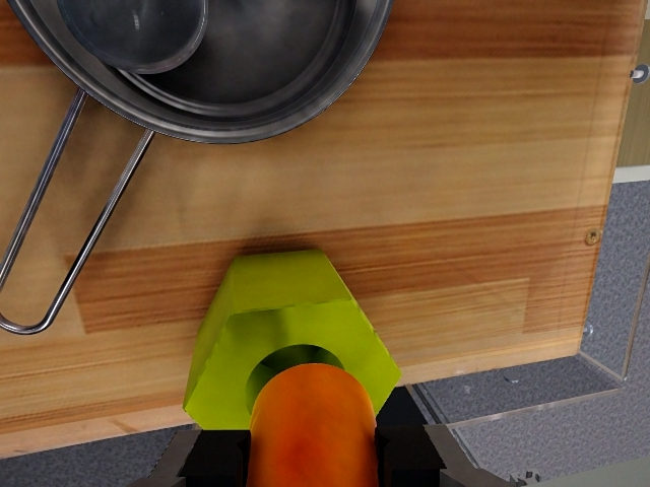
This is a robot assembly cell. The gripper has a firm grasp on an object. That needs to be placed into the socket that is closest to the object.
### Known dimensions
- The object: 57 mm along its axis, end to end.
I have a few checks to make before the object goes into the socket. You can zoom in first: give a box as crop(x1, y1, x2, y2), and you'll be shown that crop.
crop(150, 197, 440, 487)
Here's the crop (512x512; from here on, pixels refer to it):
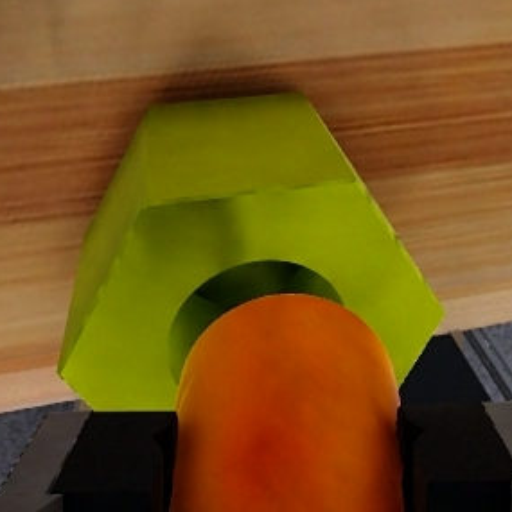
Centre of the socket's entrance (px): (261, 343)
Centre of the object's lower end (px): (290, 393)
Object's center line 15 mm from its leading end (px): (291, 472)
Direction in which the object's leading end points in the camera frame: [-0.04, -0.20, 0.98]
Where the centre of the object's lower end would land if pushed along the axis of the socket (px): (270, 312)

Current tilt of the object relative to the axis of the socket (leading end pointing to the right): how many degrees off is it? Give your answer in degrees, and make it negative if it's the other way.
8

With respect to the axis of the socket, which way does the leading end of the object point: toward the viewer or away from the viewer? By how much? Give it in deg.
Away, 8 degrees

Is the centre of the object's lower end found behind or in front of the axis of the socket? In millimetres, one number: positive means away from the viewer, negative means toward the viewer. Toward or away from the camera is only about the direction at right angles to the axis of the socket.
-6

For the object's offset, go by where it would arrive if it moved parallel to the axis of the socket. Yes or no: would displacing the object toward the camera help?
No

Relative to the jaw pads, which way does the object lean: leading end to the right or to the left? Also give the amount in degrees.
0 degrees
